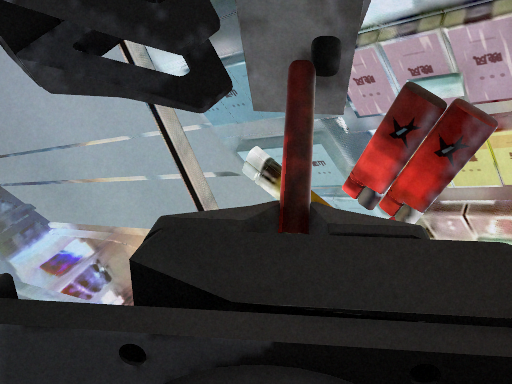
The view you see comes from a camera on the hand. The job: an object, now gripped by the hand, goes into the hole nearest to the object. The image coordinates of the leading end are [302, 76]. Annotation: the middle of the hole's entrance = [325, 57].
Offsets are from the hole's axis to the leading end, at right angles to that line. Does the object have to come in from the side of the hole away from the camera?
Yes
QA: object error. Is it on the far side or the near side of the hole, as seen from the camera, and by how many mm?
Far side, 6.0 mm
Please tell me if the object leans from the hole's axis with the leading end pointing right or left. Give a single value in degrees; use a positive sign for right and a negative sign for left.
-1
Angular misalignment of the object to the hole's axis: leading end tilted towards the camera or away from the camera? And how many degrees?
towards, 1°
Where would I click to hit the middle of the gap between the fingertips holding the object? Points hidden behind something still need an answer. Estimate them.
[295, 218]
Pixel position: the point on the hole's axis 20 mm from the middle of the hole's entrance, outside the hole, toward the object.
[322, 104]
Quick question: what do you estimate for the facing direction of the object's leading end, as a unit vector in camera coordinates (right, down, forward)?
[0.08, -0.94, 0.34]
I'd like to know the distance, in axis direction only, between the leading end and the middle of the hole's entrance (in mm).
4.4 mm
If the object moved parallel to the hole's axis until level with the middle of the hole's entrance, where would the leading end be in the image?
[302, 66]
